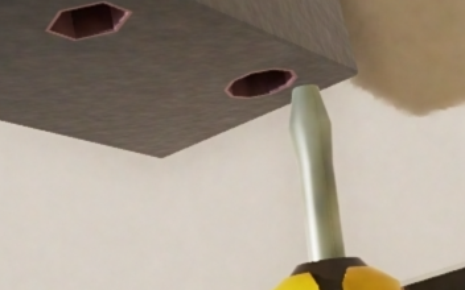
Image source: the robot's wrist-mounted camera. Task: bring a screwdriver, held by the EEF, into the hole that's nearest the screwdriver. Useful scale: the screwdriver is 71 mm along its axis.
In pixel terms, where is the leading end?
(305, 88)

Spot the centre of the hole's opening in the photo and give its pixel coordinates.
(261, 83)

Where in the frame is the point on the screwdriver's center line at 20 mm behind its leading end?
(326, 244)

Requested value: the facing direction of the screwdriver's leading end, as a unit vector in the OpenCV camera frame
[-0.13, -0.97, 0.22]

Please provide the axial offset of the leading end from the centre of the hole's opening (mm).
3.8 mm

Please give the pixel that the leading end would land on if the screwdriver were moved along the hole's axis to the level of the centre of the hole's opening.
(298, 60)

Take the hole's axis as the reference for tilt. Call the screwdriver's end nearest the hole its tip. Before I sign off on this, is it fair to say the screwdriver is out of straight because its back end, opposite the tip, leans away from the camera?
Yes

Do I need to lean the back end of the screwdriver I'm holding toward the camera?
Yes.

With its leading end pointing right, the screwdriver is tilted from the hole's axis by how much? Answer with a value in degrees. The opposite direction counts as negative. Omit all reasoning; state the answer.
6

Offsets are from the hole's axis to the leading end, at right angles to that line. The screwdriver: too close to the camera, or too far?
Too close
